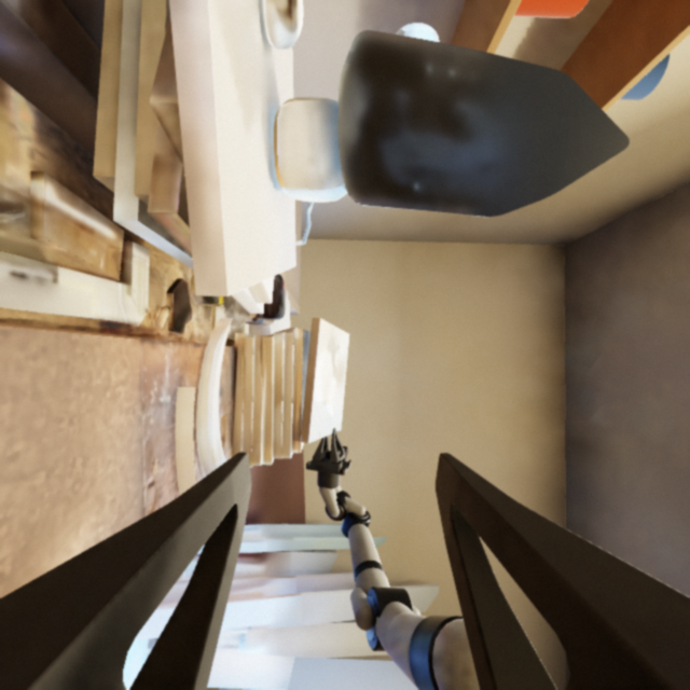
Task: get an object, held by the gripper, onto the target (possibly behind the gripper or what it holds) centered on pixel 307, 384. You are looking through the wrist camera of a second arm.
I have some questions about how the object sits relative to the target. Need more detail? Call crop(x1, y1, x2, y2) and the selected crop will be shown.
crop(190, 260, 440, 510)
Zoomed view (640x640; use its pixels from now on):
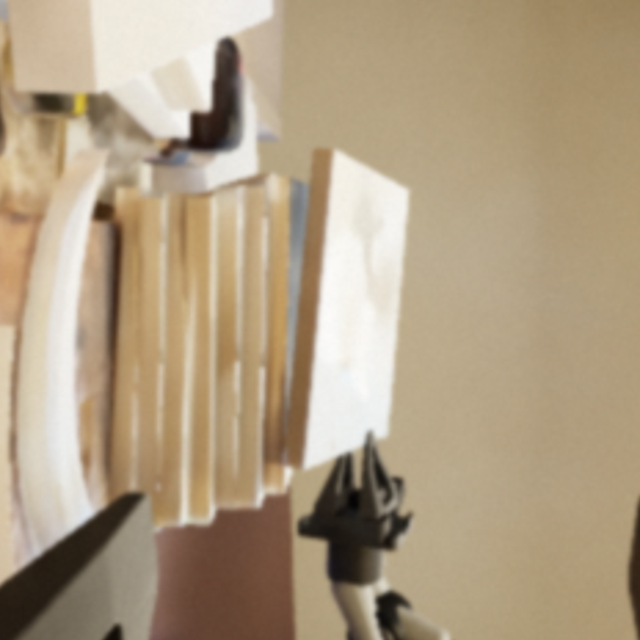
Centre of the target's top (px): [300, 318]
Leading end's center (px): [345, 307]
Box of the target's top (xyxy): [283, 176, 313, 495]
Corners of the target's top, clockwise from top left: [289, 176], [313, 185], [308, 426], [283, 495]
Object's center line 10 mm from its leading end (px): [355, 308]
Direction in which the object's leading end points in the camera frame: [-0.96, -0.06, 0.28]
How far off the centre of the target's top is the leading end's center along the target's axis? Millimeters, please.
Hard to tell at this size: roughly 0 to 59 mm. A closer look would help.
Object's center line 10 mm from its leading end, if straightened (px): [356, 308]
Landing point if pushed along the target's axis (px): [299, 306]
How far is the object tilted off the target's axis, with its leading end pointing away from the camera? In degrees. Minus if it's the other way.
+16.5
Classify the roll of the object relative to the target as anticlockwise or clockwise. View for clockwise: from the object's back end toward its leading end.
Clockwise
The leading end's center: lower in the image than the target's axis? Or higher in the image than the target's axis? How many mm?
Can't tell exactly from this view: somewhere between 18.0 mm higher and 7.0 mm higher. A closer look or another angle would help.
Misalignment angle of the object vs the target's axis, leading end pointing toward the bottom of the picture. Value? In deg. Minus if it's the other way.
-4.0
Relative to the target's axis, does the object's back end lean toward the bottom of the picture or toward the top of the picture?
Down
